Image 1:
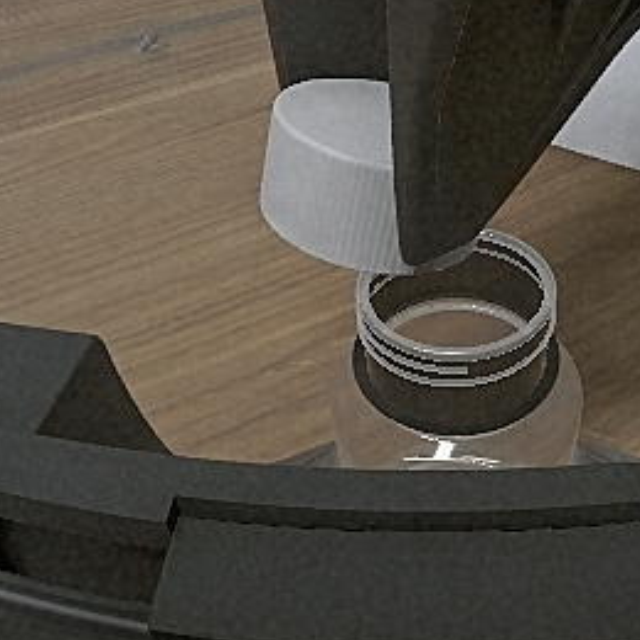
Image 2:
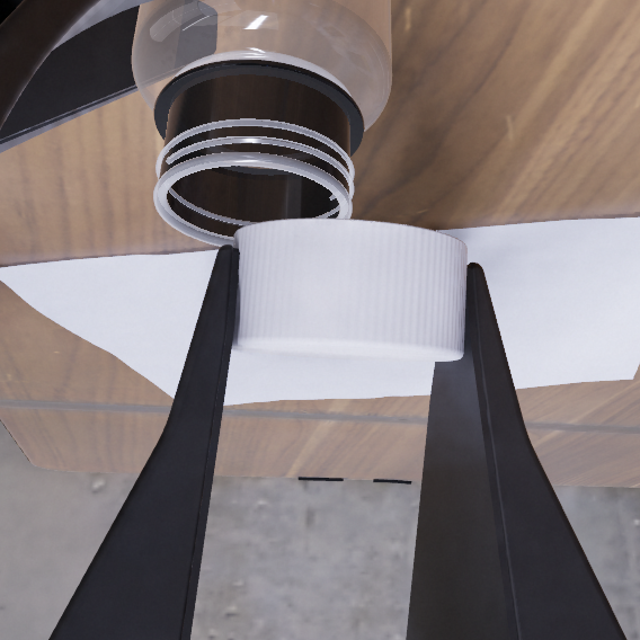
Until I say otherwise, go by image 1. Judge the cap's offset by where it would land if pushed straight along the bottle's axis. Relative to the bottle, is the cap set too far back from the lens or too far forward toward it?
Too far back from the lens, 9.0 mm.
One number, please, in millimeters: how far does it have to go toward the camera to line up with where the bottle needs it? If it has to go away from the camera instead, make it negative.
+9.0 mm
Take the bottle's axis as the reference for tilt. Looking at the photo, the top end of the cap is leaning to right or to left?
right
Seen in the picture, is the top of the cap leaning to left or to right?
right
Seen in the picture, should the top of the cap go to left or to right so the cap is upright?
left
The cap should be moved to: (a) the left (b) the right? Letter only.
b
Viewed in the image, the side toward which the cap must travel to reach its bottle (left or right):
Right
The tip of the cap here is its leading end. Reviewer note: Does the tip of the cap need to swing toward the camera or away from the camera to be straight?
The tip needs to swing 8° away from the camera.
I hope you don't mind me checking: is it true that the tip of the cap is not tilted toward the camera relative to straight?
No
